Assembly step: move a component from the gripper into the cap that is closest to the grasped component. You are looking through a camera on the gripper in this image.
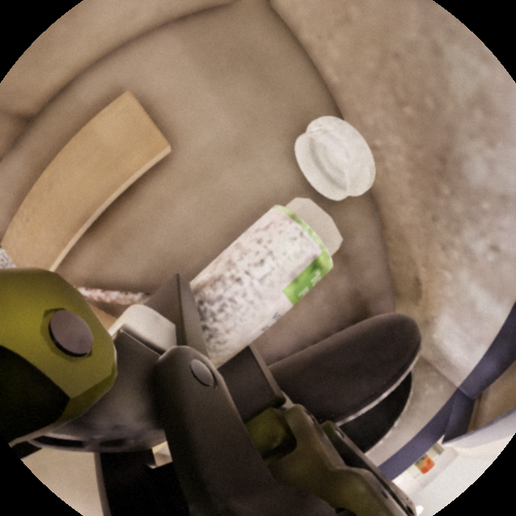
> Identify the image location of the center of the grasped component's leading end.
[317, 223]
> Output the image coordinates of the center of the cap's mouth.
[319, 168]
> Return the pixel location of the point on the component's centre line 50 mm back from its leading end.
[211, 318]
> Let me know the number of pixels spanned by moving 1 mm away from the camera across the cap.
1.3
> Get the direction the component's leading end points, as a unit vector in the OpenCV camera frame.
[0.75, -0.66, 0.05]
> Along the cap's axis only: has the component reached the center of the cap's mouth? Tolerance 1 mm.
No
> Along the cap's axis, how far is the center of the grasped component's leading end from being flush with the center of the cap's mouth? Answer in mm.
13.4 mm
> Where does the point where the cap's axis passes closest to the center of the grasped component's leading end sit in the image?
[292, 186]
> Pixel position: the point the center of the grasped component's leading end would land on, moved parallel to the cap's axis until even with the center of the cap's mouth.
[343, 203]
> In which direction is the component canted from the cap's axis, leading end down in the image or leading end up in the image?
Up
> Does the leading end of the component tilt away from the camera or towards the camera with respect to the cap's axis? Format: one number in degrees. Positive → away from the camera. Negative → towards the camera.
+1
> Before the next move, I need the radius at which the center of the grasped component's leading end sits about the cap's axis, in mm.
15.8 mm
